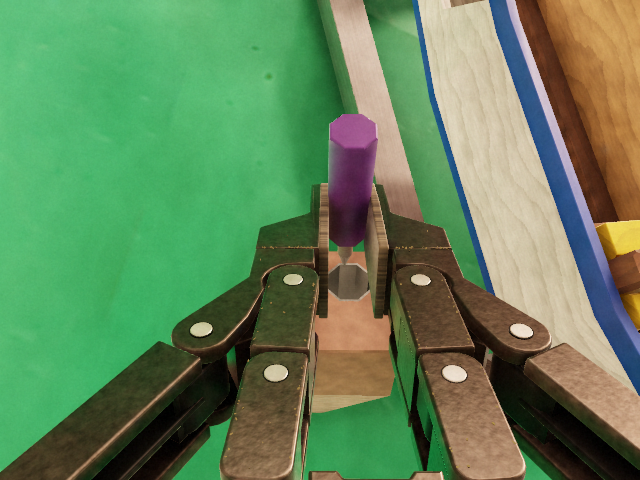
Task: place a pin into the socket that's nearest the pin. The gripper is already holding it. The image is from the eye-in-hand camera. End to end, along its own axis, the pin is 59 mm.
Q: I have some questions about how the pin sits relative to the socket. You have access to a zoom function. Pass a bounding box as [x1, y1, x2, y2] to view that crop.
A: [240, 140, 420, 320]
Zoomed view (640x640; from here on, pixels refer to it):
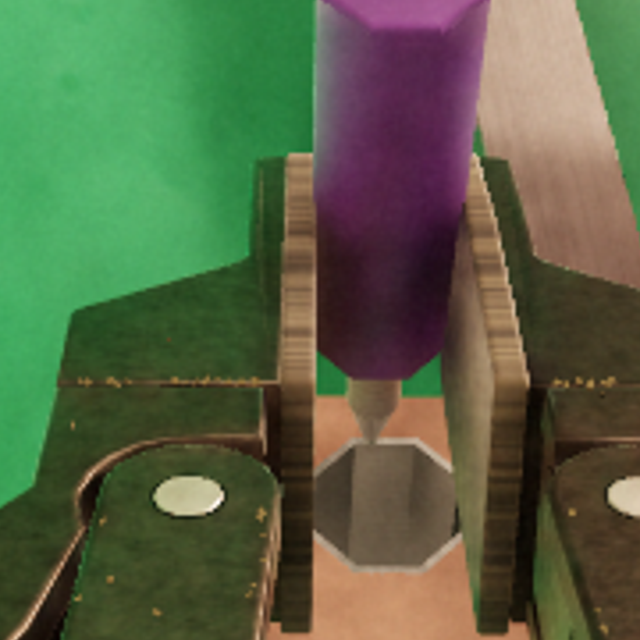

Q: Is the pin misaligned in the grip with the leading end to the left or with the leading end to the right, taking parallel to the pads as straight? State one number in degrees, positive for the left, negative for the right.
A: 0

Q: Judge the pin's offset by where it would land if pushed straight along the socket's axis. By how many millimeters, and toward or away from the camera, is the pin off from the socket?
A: 7 mm away from the camera.

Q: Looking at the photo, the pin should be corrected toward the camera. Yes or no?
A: Yes

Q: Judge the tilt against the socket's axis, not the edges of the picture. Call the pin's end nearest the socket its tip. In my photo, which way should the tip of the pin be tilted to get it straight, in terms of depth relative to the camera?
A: Toward the camera

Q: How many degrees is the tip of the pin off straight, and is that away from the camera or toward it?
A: 5°, away from the camera
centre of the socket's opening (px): (386, 504)
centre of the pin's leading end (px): (370, 432)
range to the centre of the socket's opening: 18.3 cm
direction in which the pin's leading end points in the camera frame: [0.00, 0.54, 0.84]
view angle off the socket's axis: 34°

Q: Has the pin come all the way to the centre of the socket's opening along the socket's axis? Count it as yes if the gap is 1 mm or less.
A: yes
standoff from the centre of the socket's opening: 0 mm
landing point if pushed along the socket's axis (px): (370, 435)
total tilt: 5°
